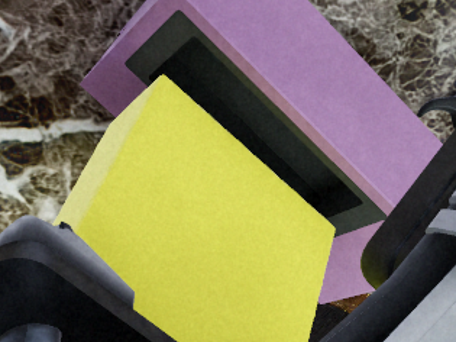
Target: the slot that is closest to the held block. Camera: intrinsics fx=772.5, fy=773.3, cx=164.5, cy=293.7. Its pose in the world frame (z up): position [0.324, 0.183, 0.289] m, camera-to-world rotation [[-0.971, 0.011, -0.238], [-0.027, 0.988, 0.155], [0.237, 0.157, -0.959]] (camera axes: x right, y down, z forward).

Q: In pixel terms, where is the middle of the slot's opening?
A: (254, 139)
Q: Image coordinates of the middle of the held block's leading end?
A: (224, 175)
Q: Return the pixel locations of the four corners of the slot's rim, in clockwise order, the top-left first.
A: (147, 77), (194, 34), (364, 203), (305, 226)
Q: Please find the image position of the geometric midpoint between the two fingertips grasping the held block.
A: (155, 324)
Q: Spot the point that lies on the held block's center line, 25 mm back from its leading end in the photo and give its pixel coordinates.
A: (201, 233)
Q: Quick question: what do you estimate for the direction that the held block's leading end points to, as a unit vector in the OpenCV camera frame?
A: [0.30, -0.73, 0.61]
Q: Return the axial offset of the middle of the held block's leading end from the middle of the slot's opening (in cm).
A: 1.45
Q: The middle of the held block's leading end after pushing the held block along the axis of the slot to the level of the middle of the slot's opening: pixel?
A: (246, 141)
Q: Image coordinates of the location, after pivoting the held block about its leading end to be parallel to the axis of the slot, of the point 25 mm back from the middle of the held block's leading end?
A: (183, 238)
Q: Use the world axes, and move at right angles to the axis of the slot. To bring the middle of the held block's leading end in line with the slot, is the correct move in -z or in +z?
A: +z
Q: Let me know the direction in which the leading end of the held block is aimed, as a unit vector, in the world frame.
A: [-0.45, -0.64, -0.63]
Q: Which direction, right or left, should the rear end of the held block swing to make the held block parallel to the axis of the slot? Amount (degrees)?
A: 8° left
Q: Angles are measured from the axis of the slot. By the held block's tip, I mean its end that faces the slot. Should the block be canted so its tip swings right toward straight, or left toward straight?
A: Right
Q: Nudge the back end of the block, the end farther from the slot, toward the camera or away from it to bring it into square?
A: Away from it
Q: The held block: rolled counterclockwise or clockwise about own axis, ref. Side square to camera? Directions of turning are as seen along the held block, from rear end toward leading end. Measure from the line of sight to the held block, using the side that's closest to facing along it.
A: Clockwise
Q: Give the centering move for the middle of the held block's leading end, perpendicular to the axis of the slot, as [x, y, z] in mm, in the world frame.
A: [-1.6, -0.5, 3.2]
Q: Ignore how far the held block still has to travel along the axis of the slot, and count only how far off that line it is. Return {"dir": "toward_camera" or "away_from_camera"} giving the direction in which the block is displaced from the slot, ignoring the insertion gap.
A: {"dir": "away_from_camera"}
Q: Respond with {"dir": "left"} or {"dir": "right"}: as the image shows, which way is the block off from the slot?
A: {"dir": "left"}
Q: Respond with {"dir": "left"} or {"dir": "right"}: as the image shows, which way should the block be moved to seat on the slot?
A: {"dir": "right"}
